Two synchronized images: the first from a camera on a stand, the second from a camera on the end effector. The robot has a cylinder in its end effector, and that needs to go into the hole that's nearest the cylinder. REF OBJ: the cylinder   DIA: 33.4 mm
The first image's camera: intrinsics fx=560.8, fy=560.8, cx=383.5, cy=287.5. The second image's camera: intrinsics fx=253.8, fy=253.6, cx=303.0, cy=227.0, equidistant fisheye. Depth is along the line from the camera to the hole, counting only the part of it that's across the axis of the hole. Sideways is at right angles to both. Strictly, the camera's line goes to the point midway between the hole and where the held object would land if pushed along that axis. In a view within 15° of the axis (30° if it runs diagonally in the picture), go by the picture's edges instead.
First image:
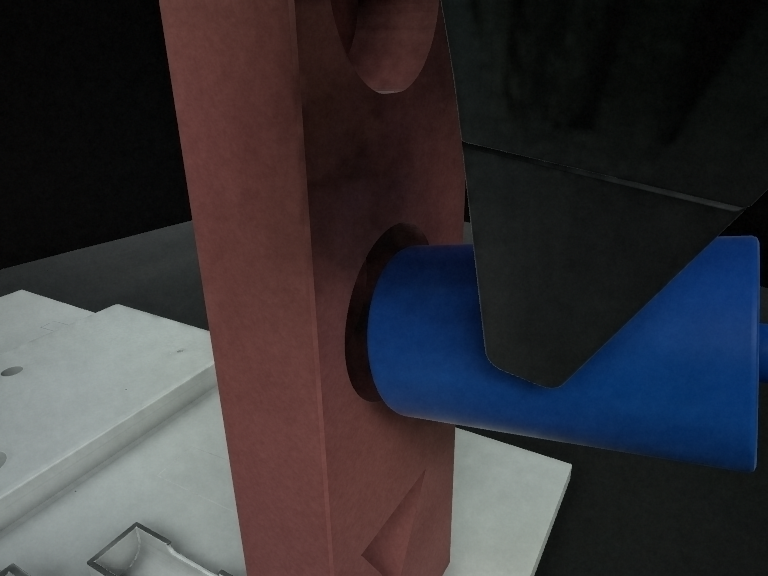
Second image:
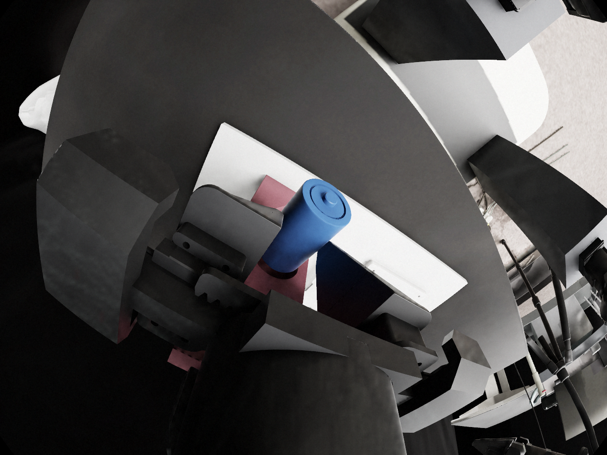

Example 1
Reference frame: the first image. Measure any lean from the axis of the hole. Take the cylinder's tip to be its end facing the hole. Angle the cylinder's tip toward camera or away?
toward
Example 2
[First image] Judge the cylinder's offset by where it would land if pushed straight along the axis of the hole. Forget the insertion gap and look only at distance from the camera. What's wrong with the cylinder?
Too far from the camera.
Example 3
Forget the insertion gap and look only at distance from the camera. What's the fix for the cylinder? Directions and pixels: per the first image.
Move it toward the camera.
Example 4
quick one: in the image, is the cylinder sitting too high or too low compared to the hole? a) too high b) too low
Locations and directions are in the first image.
b
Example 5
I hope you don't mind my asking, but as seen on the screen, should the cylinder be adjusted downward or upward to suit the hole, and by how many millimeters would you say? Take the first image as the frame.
Upward, 2.5 mm
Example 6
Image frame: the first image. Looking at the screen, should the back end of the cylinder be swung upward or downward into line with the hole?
downward
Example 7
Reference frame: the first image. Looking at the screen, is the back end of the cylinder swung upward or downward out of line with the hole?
upward
